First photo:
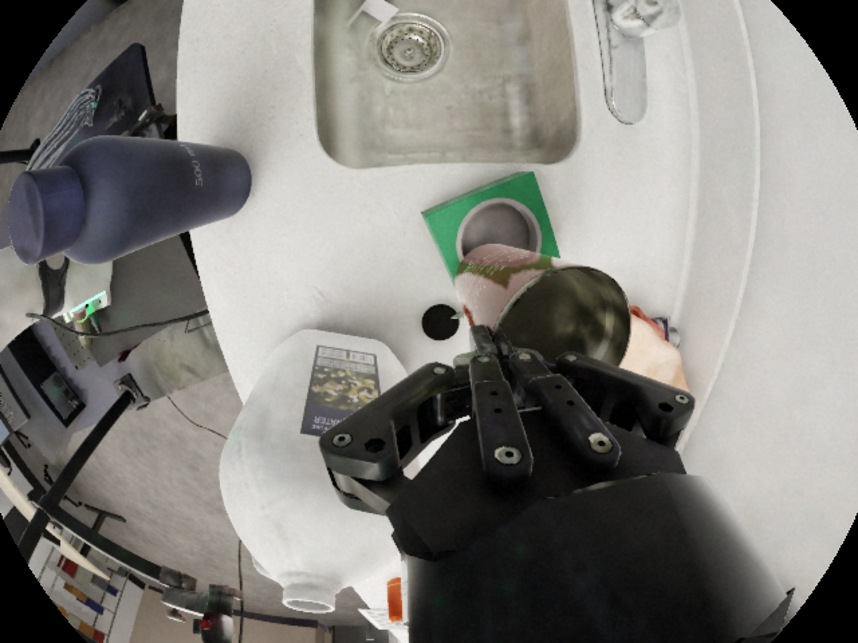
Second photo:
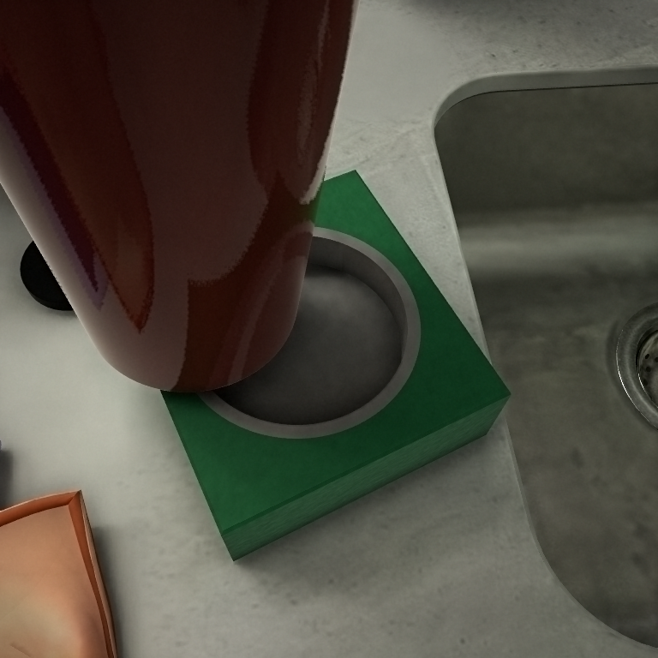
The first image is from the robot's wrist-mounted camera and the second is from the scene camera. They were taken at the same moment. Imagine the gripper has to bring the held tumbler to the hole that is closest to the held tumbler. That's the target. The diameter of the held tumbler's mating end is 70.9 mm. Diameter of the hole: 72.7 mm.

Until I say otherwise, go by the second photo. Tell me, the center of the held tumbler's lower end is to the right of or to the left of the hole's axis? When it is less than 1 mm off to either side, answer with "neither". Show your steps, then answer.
Leading end at (193, 300), hole at (298, 322)
Gap along the axis ≈ 3.2 mm
Pushed straight in, it lands at (195, 305)
Its miss has a component of 99.6 px to the left
Scale that way ≈ 3.02 px/mm
Offset = 99.6 / 3.02 = 33.0 mm
So: Left

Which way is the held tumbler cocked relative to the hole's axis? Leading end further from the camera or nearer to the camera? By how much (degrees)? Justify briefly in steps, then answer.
If it were straight, the held tumbler would be seen about 34° from end-on
It's seen about 34° from end-on
Its back end leans 34 - 34 = 0°
So: 0 degrees

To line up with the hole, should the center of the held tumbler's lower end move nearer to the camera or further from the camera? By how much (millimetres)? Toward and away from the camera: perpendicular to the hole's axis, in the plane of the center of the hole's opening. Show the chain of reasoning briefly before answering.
The second photo: leading end at (193, 300), hole at (298, 322)
The first photo: leading end at (491, 281), hole at (500, 243)
Let g be the gap along the axis, d the offset away from the second photo's camera, and s the offset to the right in the second photo
s ≈ -33.0 mm
In the second photo it looks 8.1 mm out along the axis: 0.51 g + 0.85 d + 0.12 s = 8.1
In the first photo it looks 9.5 mm out along the axis: 0.38 g - 0.75 d - 0.53 s = 9.5
Solving: g = 3.2 mm, d = 12.3 mm
So: Nearer, 12.3 mm

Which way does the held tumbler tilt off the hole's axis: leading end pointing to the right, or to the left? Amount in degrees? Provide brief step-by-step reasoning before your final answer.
Leading end at (193, 300)
50 mm back along its center line: (177, 197)
If it were straight, that would be at (166, 200)
The difference has a component of 11.6 px to the right
At about 3.8 px/mm, that's 11.6 / 3.8 = 3.1 mm
Its back end leans asin(3.1 / 50) = 4° that way, so its leading end points to the left
So: Left, 4 degrees
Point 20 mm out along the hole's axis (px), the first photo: (508, 247)
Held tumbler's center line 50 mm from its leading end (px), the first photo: (510, 296)
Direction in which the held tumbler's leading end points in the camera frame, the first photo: [-0.11, -0.36, 0.93]
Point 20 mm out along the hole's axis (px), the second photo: (297, 289)
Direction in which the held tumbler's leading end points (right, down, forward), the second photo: [-0.08, 0.52, 0.85]
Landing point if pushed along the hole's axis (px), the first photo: (490, 280)
